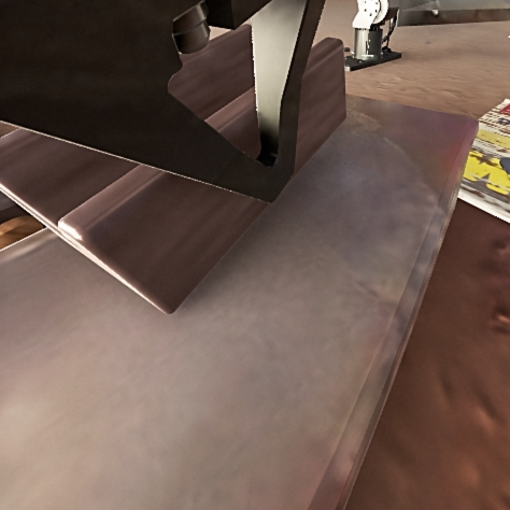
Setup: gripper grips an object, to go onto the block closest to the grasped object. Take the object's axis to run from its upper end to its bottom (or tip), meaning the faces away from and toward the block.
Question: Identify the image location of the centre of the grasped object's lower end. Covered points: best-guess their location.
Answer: [233, 169]
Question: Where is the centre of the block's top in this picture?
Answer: [302, 173]
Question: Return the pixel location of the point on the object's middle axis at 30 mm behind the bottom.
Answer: [206, 104]
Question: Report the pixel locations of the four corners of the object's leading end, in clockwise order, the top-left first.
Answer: [66, 242], [263, 96], [347, 119], [172, 319]
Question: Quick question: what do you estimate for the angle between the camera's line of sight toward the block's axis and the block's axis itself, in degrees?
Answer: 56°
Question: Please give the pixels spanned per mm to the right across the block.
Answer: 2.1
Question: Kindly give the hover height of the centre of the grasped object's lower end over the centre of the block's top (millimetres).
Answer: 11.5 mm
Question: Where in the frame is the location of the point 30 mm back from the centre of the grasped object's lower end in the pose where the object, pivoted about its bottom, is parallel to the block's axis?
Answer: [218, 96]
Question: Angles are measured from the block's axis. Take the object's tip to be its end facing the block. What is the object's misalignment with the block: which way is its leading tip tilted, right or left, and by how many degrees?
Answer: Right, 7 degrees
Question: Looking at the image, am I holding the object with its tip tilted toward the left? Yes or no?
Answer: No
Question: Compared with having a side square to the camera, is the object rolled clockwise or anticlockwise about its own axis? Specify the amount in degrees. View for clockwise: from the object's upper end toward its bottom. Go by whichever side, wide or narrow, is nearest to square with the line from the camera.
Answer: anticlockwise, 33°
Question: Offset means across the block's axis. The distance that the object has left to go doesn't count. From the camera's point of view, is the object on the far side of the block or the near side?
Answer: The near side
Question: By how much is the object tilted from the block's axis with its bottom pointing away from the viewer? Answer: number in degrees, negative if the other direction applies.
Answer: 10
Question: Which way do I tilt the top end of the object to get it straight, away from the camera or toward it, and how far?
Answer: Away from the camera, 10 degrees
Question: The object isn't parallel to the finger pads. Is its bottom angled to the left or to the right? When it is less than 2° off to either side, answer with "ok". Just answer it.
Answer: ok
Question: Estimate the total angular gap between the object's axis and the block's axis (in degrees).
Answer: 12°
